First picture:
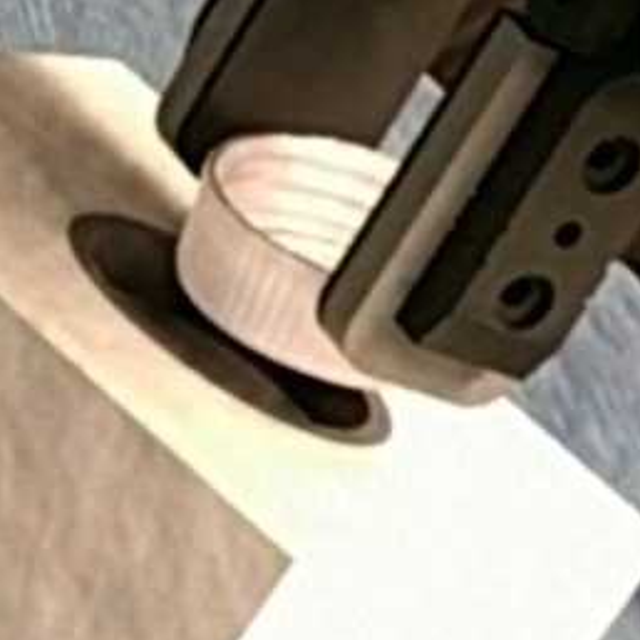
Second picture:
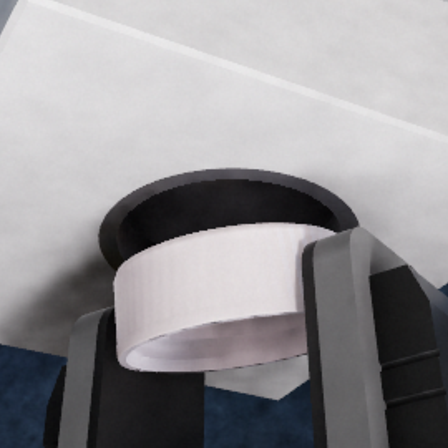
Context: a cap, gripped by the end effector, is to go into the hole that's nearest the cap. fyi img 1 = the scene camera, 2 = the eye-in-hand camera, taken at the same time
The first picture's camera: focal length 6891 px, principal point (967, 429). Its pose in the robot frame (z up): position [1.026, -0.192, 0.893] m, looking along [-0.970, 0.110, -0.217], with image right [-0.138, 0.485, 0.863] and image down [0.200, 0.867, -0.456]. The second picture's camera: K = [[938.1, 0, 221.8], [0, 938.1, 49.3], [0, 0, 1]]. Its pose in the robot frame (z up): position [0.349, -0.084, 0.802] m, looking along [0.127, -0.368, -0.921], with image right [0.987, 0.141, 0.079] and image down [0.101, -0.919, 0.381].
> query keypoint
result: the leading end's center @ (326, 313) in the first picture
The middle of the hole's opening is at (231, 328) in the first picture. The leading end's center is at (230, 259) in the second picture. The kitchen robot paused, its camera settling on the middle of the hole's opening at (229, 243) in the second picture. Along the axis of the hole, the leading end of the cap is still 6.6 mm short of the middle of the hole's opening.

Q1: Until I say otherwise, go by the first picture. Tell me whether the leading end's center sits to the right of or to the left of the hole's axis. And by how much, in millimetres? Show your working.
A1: Leading end at (326, 313), hole at (231, 328)
Gap along the axis ≈ 6.6 mm
Pushed straight in, it lands at (290, 366)
Its miss has a component of 70.1 px to the right
Scale that way ≈ 10.1 px/mm
Offset = 70.1 / 10.1 = 6.9 mm
=> right, 6.9 mm
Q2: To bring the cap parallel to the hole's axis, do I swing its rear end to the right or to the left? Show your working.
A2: Leading end at (326, 313)
10 mm back along its center line: (359, 227)
If it were straight, that would be at (381, 233)
The difference has a component of 22.1 px to the left
At about 10.16 px/mm, that's 22.1 / 10.16 = 2.2 mm
Its rear end leans asin(2.2 / 10) = 13° that way, so its leading end points to the right
=> right
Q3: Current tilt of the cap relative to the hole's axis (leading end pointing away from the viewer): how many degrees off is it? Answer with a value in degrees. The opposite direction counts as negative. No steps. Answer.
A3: +9
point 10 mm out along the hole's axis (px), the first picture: (285, 248)
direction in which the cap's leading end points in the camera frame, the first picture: [-0.36, 0.85, 0.39]
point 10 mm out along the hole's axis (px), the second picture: (230, 306)
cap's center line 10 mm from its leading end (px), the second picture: (241, 334)
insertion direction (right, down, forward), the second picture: [-0.01, -0.74, 0.67]
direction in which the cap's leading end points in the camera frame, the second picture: [-0.14, -0.87, 0.48]
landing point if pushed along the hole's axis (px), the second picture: (229, 217)
